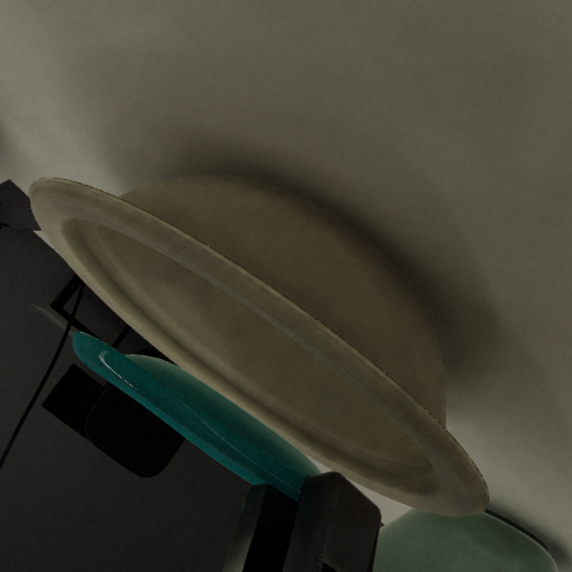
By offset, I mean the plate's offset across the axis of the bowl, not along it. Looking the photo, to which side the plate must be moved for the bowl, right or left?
Left
